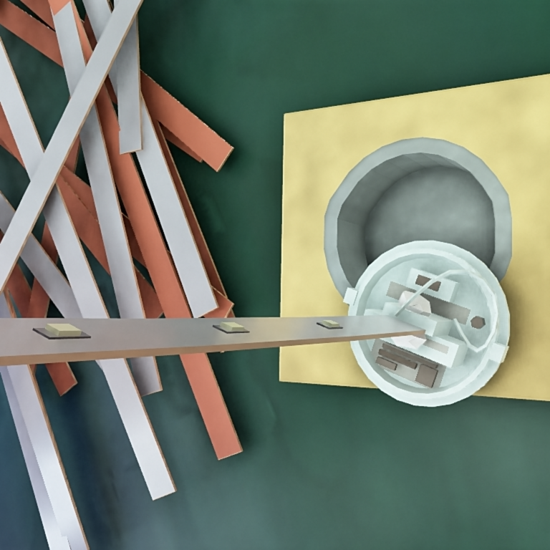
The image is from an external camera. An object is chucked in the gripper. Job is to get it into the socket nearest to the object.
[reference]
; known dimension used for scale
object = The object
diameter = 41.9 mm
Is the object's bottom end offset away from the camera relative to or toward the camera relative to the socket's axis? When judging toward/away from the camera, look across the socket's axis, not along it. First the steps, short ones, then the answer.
Leading end at (426, 322), socket at (411, 234)
Gap along the axis ≈ 8.0 mm
Pushed straight in, it lands at (436, 322)
Its miss has a component of 39.7 px toward the camera
Scale that way ≈ 3.57 px/mm
Offset = 39.7 / 3.57 = 11.1 mm
Final answer: Toward
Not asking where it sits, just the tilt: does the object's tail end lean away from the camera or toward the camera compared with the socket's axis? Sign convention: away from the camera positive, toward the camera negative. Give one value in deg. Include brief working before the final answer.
Leading end at (426, 322)
50 mm back along its center line: (345, 326)
If it were straight, that would be at (342, 322)
The difference has a component of 3.6 px toward the camera
At about 4.65 px/mm, that's 3.6 / 4.65 = 0.8 mm
Its tail end leans asin(0.8 / 50) = 1° that way, so its leading end points away from the camera
Final answer: -1
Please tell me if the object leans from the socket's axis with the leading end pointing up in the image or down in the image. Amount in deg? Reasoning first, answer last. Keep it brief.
Leading end at (426, 322)
50 mm back along its center line: (345, 326)
If it were straight, that would be at (342, 322)
The difference has a component of 3.1 px down in the image
At about 5.08 px/mm, that's 3.1 / 5.08 = 0.6 mm
Its tail end leans asin(0.6 / 50) = 1° that way, so its leading end points up in the image
Final answer: Up, 1°
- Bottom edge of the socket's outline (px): (397, 318)
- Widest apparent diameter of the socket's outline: 166 px
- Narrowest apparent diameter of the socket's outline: 156 px
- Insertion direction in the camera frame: [0.51, 0.06, 0.86]
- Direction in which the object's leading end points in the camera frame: [0.50, 0.04, 0.86]
